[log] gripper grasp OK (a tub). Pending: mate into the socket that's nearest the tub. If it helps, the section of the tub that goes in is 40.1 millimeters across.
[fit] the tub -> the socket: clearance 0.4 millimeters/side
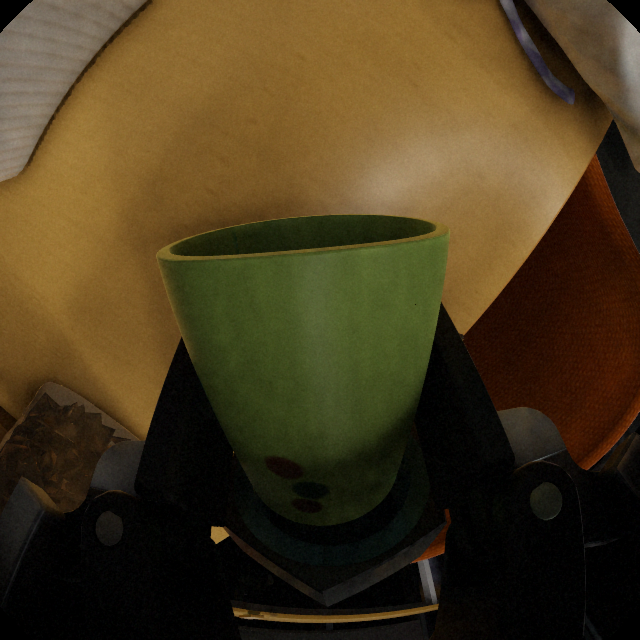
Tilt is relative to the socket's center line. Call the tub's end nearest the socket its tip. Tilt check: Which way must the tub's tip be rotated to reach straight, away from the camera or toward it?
The tip must be rotated 4° away from the camera.
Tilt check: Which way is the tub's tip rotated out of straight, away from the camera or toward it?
The tip is rotated 4° toward the camera.
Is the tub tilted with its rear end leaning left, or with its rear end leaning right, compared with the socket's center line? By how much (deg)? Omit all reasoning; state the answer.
Left, 1°
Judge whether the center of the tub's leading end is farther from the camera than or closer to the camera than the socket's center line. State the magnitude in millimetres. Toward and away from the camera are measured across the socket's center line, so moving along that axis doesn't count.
Farther, 0.1 mm
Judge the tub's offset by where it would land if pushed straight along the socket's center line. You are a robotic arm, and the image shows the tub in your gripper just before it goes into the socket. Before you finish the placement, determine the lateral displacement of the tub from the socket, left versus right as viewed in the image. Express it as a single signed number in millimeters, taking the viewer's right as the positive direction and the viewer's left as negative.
-1.7 mm
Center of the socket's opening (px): (331, 472)
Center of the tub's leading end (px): (323, 464)
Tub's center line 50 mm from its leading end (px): (304, 259)
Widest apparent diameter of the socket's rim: 158 px
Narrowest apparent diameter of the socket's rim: 129 px
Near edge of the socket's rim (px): (336, 545)
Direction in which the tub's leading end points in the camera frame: [0.07, 0.91, 0.41]
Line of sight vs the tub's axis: 38°
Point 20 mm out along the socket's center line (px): (328, 422)
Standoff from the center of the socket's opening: 4.0 mm
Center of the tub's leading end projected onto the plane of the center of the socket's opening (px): (324, 472)
